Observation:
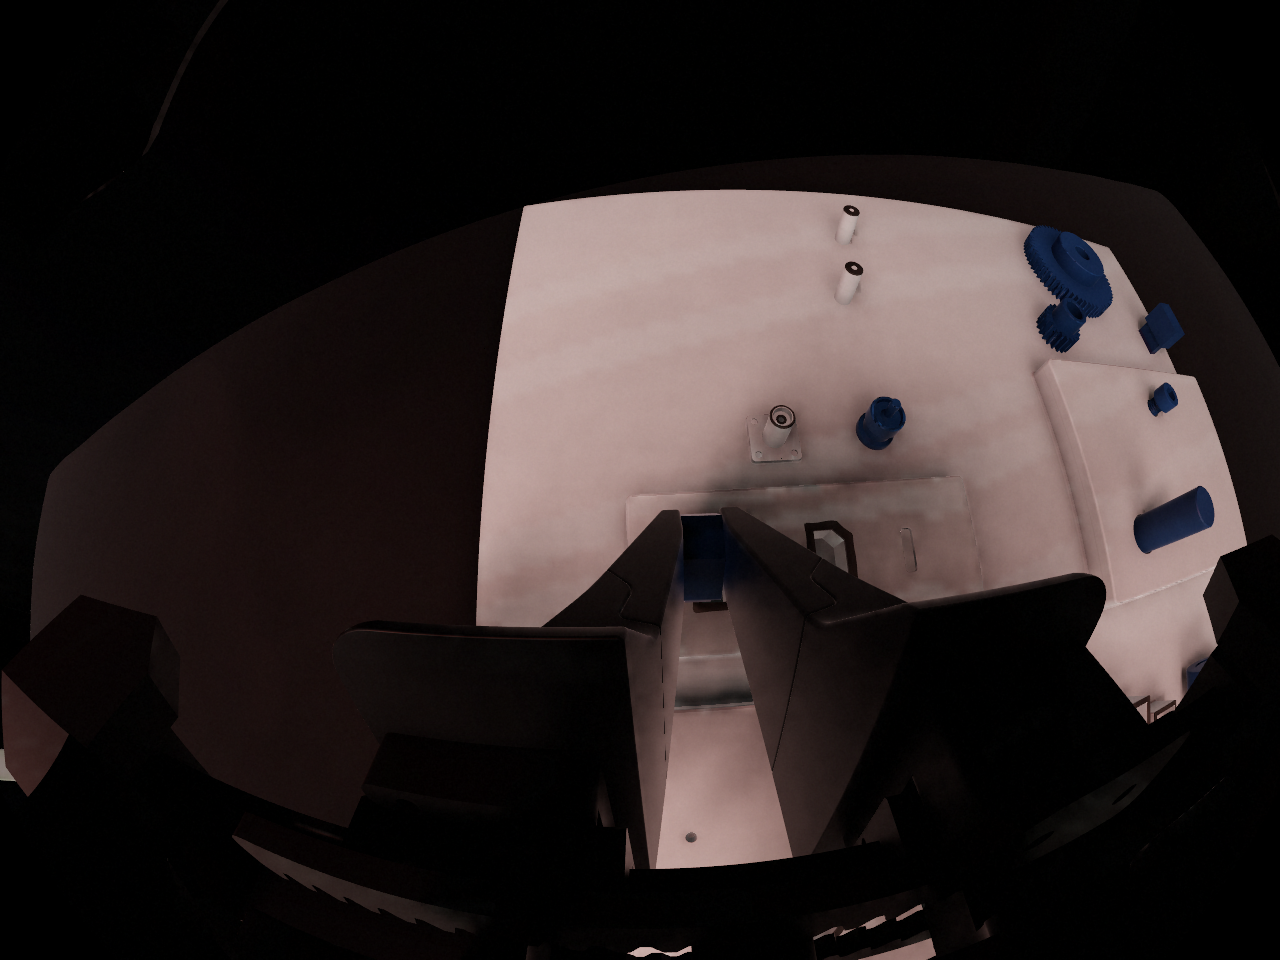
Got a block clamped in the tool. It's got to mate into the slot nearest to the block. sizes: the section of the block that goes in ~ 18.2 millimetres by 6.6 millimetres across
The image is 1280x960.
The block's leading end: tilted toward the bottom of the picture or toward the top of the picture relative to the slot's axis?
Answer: Down

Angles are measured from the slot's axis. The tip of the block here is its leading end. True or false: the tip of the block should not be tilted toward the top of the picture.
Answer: False

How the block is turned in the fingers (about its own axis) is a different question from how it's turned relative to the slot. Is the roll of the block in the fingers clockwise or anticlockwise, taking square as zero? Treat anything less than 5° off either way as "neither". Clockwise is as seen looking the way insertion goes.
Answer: neither

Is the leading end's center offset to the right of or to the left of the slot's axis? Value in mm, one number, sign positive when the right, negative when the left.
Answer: -5

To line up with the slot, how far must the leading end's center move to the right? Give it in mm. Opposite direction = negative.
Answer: +5

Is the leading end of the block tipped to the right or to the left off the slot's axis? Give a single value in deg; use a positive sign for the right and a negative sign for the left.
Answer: -1

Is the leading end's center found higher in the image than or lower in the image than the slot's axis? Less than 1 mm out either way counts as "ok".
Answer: Lower

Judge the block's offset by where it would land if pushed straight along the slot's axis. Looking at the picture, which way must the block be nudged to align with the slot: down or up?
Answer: Up

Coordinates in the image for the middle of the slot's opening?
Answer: [712, 569]

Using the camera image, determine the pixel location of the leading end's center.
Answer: [696, 567]

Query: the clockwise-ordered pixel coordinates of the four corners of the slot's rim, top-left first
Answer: [697, 538], [722, 537], [726, 601], [701, 603]

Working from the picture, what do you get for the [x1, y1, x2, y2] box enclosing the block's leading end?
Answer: [682, 533, 710, 602]

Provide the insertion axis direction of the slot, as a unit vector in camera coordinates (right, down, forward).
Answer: [0.07, 0.35, 0.93]

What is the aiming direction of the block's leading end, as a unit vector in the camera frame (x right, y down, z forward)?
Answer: [0.05, 0.42, 0.91]

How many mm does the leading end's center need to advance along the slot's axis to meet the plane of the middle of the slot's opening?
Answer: Unclear from nearly end-on: about 11 to 27 mm. A look from the side would help.

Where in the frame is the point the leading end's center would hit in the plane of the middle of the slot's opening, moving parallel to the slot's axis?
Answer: [693, 577]

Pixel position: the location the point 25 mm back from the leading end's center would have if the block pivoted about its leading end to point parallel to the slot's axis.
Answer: [701, 546]

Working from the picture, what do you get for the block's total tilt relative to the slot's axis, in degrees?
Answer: 4°
